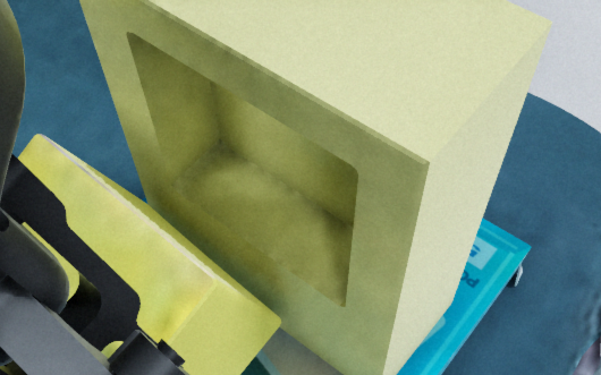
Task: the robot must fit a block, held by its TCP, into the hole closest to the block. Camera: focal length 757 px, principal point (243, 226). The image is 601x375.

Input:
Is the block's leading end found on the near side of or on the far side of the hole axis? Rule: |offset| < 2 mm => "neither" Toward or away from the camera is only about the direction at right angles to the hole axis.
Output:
Far side

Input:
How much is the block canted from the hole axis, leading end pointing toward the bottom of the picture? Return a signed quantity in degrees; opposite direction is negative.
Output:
-6

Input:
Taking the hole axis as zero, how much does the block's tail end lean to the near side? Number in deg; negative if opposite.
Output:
-20

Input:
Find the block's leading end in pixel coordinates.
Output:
(172, 231)

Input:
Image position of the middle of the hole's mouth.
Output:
(243, 180)

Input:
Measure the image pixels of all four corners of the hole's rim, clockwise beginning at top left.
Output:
(124, 28), (358, 169), (346, 310), (169, 187)

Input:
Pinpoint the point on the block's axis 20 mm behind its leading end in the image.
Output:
(131, 281)

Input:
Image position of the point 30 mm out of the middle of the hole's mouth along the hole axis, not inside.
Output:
(170, 254)

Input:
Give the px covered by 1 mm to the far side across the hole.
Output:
1.4

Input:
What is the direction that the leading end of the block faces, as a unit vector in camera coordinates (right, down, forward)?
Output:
[0.62, -0.78, 0.01]

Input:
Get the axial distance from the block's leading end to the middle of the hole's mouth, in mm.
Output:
16 mm

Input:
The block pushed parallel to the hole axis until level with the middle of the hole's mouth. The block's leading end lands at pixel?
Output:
(206, 197)

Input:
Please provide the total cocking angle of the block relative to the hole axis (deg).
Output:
21°
